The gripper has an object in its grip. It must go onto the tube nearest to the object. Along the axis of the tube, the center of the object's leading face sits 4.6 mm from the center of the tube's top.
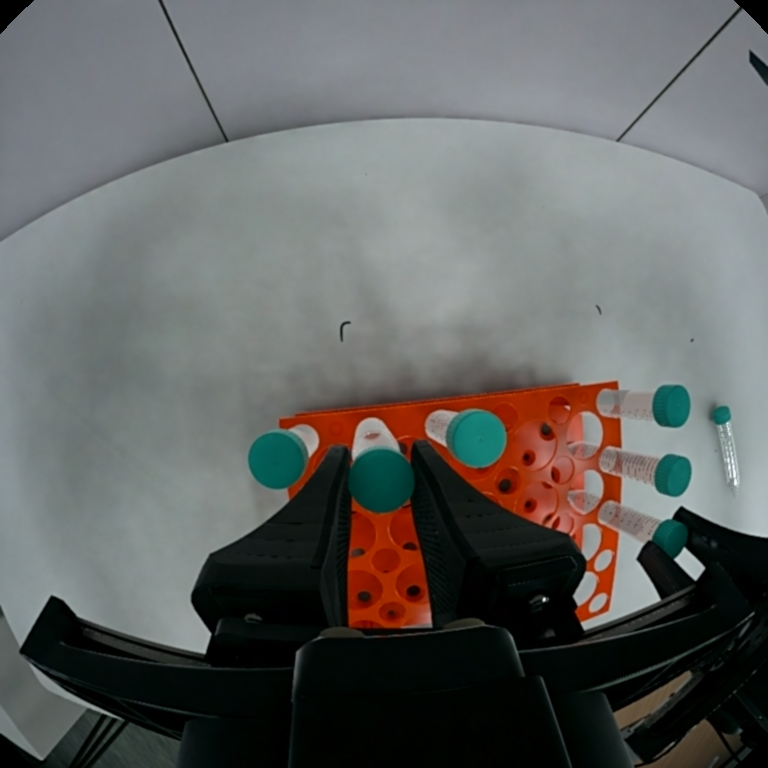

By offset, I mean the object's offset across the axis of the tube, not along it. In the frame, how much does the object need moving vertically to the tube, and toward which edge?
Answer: 7.4 mm, toward the top edge
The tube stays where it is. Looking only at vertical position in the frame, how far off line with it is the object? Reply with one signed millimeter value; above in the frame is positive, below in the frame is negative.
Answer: -7.4 mm
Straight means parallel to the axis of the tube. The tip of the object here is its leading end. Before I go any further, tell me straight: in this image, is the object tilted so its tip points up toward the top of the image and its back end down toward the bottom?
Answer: No
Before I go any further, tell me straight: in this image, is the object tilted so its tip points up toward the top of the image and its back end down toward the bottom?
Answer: No
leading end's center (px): [380, 476]
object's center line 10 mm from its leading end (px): [381, 481]
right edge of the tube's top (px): [399, 453]
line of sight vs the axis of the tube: 10°
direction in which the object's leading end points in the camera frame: [-0.04, 0.10, 0.99]
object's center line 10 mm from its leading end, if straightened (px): [382, 483]
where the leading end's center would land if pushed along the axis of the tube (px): [380, 473]
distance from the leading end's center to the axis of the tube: 7.5 mm
